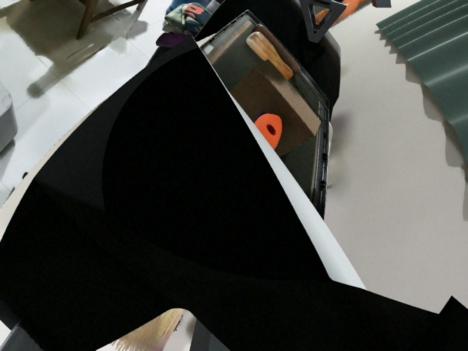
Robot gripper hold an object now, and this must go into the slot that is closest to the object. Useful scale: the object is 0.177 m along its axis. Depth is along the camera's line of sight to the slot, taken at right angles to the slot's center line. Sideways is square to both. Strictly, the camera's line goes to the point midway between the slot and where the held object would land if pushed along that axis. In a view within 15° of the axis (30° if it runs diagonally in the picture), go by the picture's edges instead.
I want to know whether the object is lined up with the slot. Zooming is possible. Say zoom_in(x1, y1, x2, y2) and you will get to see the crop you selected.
zoom_in(230, 70, 330, 170)
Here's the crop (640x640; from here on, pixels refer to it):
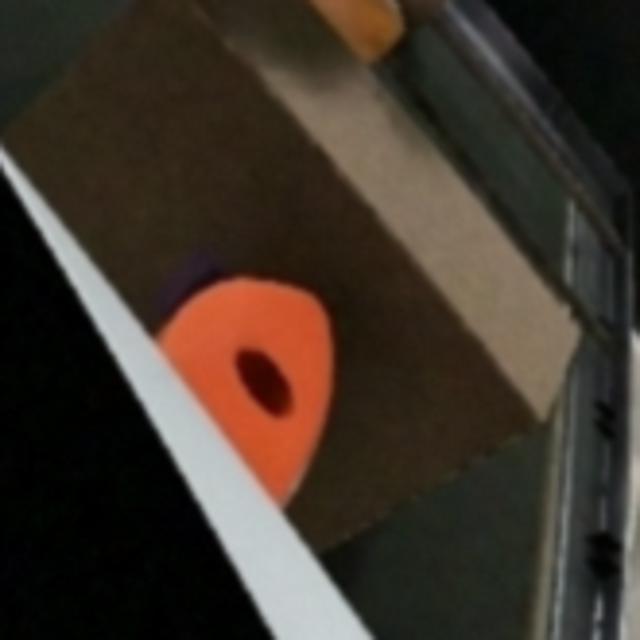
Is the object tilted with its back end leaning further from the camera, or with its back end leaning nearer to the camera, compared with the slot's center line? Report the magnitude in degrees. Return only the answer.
further, 0.9°
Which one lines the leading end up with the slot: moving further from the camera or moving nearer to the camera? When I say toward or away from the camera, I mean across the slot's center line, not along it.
further
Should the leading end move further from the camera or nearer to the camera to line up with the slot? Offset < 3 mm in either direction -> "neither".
further
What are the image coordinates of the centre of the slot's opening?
(241, 354)
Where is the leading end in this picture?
(302, 318)
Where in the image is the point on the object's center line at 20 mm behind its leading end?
(241, 389)
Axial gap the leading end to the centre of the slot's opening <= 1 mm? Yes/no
no
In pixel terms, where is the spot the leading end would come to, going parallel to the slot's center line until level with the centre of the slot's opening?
(321, 294)
